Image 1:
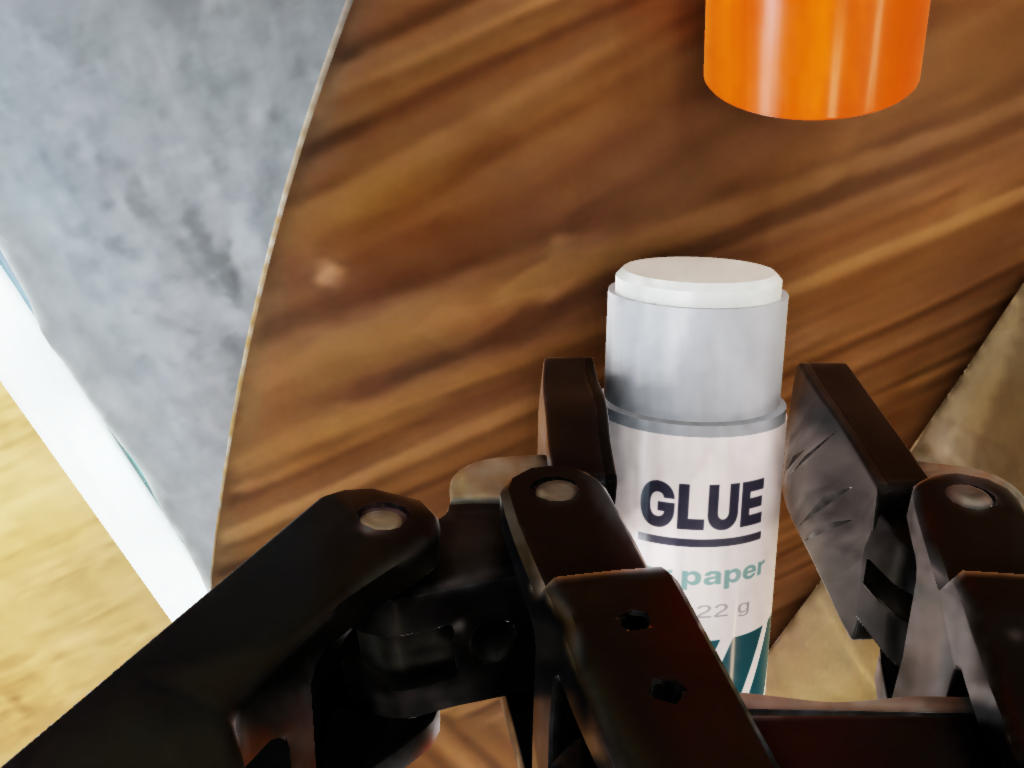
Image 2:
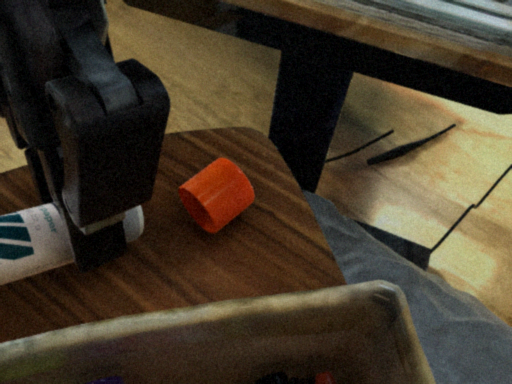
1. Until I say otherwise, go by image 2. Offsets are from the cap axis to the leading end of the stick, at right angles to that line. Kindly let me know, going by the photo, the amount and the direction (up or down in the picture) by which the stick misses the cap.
Up, 17 mm
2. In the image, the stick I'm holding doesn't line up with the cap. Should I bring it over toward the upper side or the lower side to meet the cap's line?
lower
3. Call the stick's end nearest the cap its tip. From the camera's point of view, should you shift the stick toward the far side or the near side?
The near side
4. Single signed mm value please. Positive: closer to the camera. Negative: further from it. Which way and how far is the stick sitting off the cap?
-4
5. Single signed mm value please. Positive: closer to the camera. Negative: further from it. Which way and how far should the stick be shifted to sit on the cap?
4
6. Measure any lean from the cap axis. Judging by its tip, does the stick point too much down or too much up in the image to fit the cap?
down
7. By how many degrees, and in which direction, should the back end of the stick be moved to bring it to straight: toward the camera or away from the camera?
13°, away from the camera
